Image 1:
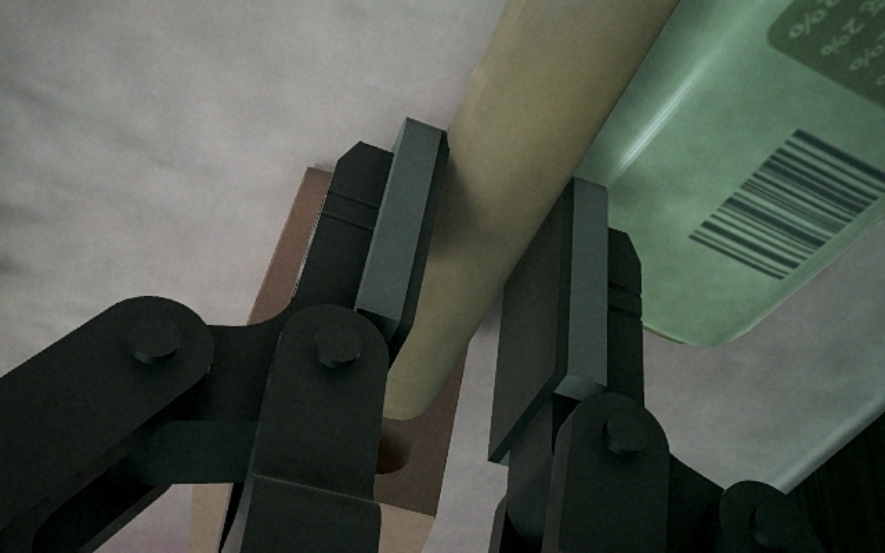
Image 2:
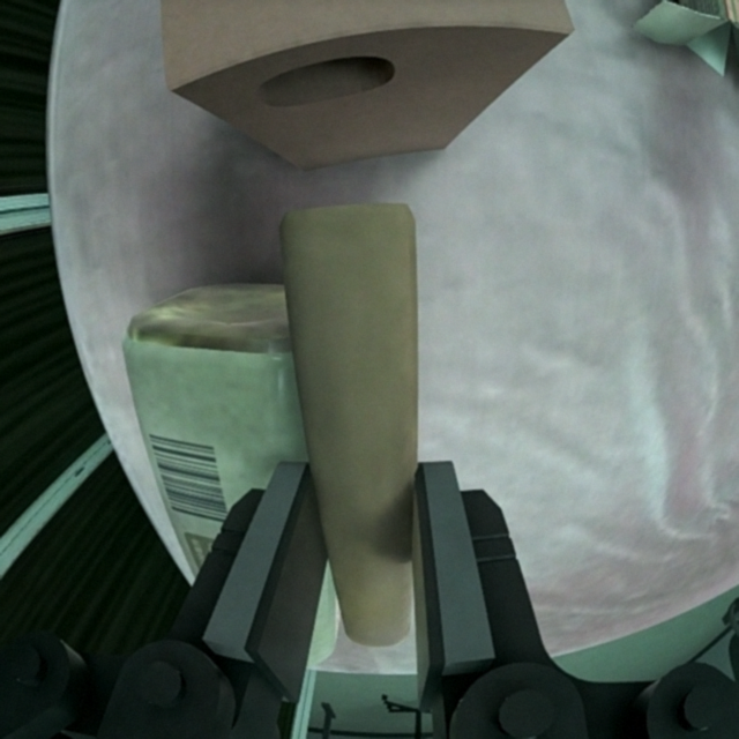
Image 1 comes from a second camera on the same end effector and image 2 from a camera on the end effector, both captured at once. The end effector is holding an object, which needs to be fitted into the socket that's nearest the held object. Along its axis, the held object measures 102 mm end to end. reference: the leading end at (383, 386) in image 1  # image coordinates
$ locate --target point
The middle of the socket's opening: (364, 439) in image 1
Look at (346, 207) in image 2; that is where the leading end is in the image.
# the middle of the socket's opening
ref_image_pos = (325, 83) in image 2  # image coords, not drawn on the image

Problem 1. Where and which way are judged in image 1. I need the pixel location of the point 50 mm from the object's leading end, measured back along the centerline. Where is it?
(480, 206)
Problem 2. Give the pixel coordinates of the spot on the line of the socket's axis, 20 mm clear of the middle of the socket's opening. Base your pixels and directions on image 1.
(382, 380)
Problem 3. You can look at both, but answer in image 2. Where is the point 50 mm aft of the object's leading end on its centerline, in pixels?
(367, 505)
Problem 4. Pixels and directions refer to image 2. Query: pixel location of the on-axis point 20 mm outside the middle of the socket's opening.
(352, 219)
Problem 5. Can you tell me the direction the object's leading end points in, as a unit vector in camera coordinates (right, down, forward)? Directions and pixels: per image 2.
[-0.05, -0.92, -0.38]
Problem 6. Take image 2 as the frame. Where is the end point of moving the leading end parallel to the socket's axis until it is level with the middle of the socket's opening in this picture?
(322, 83)
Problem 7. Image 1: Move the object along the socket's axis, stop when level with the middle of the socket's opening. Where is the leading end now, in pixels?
(367, 440)
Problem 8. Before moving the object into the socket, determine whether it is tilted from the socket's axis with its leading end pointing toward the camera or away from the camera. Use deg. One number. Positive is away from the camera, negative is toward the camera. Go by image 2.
+0.3
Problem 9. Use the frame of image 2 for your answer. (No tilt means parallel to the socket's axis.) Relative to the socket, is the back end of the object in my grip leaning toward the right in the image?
No
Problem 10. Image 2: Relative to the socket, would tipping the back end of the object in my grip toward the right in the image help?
Yes
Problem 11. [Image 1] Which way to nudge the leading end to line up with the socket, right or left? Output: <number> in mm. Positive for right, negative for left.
-0.5
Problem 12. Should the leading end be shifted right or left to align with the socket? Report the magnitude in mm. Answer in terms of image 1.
Left, 0.5 mm
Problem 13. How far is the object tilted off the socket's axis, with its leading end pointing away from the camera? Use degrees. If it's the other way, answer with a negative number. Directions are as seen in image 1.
+0.5
